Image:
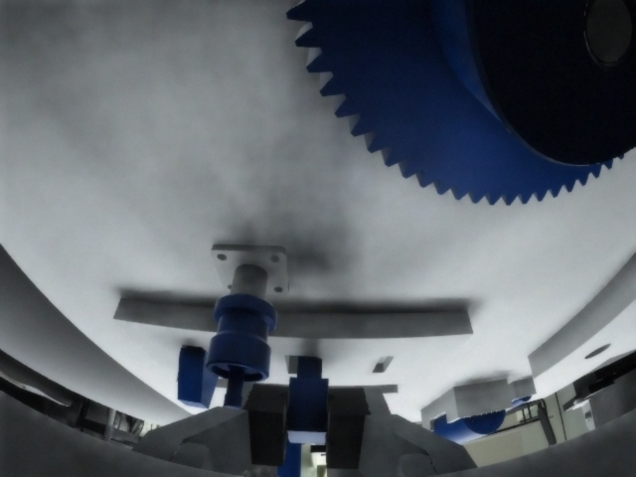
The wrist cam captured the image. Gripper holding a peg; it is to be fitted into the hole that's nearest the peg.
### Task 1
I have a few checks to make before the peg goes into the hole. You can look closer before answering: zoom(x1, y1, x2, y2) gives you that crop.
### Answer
zoom(260, 300, 390, 430)
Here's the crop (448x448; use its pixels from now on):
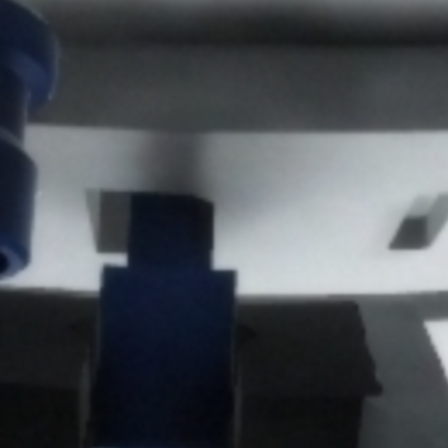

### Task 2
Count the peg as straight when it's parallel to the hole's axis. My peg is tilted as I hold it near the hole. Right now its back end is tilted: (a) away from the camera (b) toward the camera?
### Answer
b

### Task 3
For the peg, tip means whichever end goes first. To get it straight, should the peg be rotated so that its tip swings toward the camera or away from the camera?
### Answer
Toward the camera

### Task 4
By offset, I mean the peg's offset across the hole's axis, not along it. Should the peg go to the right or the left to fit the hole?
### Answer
It should go to the left.

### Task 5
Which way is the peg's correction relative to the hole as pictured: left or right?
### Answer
Left

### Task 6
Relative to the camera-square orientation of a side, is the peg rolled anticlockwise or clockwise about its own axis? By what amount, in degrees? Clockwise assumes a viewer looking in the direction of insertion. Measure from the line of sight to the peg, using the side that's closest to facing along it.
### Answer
1° anticlockwise

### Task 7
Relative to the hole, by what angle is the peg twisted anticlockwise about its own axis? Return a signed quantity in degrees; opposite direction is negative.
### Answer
0

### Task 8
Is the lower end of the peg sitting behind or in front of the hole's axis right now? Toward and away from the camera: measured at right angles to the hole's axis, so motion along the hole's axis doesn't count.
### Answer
in front

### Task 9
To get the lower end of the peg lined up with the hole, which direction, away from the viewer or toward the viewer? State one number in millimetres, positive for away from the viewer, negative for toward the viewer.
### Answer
3.1
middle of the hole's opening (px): [142, 226]
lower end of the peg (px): [173, 228]
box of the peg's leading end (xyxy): [132, 192, 213, 258]
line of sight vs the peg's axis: 66°
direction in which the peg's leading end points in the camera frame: [0.03, -0.67, 0.74]
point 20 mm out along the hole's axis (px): [135, 416]
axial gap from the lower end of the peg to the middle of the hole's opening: 1.1 mm
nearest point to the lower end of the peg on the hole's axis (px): [142, 236]
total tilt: 4°
